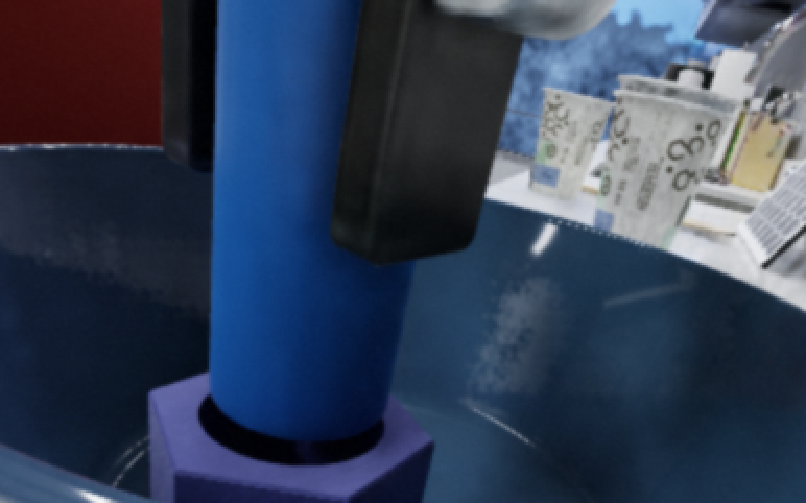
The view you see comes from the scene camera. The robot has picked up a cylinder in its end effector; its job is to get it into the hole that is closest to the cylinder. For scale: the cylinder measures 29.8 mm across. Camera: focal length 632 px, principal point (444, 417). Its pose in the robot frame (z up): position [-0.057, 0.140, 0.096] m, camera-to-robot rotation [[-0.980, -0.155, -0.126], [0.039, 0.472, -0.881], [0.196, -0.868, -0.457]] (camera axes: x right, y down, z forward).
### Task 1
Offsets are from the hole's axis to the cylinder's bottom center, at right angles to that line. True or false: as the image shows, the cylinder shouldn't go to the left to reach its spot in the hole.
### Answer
False
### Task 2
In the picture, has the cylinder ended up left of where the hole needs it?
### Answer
No
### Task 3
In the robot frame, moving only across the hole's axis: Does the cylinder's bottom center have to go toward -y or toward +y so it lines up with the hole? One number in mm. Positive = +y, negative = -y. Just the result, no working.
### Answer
3.9
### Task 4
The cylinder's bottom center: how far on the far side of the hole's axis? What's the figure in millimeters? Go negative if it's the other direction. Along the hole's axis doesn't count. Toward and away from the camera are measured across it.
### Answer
3.9
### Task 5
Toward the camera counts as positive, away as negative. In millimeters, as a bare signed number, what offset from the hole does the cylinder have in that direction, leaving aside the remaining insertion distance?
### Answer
-3.9
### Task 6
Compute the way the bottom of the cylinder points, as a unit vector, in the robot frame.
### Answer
[0.02, -0.08, -1.00]
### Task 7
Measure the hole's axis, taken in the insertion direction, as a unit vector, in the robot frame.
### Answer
[0.00, 0.00, -1.00]
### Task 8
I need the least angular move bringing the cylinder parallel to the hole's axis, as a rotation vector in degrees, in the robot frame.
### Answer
[5, 1, 0]
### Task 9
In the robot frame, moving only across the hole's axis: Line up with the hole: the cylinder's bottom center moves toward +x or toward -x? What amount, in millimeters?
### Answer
0.2 mm +x
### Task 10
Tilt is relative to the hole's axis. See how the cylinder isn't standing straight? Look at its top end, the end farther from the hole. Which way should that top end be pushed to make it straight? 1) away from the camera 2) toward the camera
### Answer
1
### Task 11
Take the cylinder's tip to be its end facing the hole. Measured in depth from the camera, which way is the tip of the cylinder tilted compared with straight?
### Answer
Away from the camera
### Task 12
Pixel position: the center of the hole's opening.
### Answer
(295, 415)
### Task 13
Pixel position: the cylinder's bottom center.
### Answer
(301, 391)
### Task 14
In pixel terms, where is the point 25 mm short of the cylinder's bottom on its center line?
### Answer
(317, 251)
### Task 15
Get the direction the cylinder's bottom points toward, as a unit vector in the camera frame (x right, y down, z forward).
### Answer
[-0.21, 0.82, 0.53]
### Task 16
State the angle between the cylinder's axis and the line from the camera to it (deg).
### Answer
58
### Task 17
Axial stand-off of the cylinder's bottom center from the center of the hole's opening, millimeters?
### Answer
2.7 mm
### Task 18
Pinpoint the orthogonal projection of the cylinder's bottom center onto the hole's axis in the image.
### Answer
(296, 401)
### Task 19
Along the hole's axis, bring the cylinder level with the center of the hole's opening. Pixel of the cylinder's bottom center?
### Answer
(300, 405)
